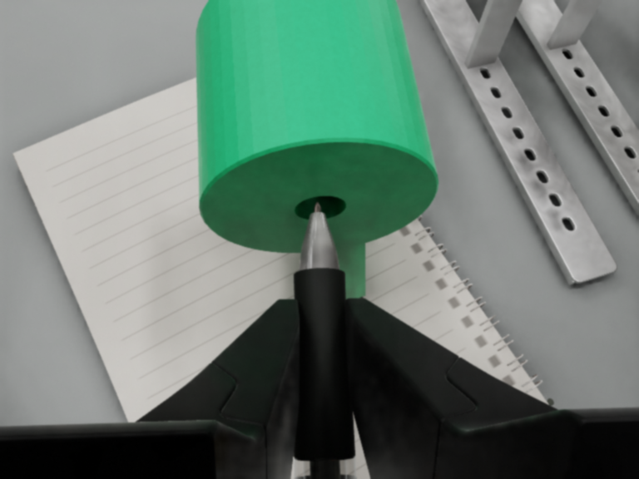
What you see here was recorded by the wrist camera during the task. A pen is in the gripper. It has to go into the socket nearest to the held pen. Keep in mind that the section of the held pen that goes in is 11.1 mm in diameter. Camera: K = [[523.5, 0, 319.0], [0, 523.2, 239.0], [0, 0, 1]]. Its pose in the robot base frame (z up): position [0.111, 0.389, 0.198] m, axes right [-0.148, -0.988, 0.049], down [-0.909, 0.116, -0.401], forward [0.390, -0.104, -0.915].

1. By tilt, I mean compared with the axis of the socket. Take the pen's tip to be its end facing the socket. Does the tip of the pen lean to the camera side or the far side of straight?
It leans to the camera side, by 5°.
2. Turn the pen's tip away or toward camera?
away
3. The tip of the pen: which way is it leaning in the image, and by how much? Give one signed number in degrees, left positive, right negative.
-5°
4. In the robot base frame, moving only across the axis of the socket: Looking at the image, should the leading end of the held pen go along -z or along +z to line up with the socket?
-z
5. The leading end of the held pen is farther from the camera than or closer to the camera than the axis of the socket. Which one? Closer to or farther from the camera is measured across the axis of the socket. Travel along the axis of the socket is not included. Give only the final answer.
closer
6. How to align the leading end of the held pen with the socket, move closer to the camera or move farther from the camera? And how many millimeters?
5.4 mm farther
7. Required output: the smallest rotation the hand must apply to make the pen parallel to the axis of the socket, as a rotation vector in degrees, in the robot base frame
[0, 5, 4]
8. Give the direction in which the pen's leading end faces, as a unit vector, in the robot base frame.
[0.99, -0.11, 0.09]
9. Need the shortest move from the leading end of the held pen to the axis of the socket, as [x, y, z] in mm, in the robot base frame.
[0.0, -1.1, -5.3]
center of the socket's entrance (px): [320, 208]
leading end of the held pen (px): [317, 202]
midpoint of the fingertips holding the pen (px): [315, 323]
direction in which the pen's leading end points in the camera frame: [-0.03, -0.95, 0.31]
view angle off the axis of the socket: 63°
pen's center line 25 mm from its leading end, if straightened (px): [330, 309]
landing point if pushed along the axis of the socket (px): [316, 198]
